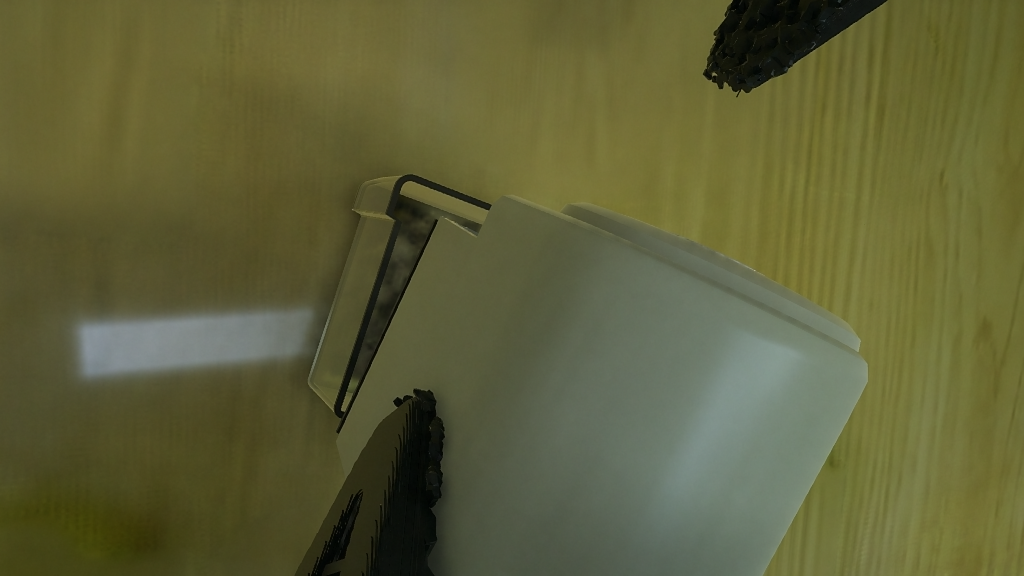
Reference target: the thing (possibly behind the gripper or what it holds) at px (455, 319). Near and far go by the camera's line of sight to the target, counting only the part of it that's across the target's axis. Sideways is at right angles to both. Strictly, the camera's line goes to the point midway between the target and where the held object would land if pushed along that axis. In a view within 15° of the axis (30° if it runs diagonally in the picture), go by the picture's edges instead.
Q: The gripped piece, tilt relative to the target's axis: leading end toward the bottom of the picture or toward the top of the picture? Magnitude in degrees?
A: 8° up
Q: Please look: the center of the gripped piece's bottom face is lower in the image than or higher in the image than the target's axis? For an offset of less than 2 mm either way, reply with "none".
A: lower
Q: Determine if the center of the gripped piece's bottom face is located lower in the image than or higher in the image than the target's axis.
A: lower
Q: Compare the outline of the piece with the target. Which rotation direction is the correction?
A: Counterclockwise
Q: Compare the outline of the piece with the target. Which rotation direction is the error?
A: Clockwise
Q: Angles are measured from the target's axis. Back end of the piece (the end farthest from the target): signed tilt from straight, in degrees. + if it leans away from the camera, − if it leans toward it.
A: -5°
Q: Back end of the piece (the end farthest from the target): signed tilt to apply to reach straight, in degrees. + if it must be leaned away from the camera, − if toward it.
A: 5°
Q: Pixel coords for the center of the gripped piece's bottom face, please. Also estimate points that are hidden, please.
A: (490, 367)
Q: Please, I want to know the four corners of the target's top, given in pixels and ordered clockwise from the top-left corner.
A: (400, 168), (574, 235), (503, 454), (320, 415)
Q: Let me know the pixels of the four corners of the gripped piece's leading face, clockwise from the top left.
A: (436, 213), (634, 304), (537, 501), (333, 436)
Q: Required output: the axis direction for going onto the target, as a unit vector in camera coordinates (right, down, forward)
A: [-0.45, -0.14, 0.88]
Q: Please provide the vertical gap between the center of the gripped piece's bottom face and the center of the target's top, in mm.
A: 22.6
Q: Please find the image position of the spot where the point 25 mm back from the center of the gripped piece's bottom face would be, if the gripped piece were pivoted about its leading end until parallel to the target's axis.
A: (549, 399)
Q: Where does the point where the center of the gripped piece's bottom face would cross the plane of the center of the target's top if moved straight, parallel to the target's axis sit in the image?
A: (449, 345)
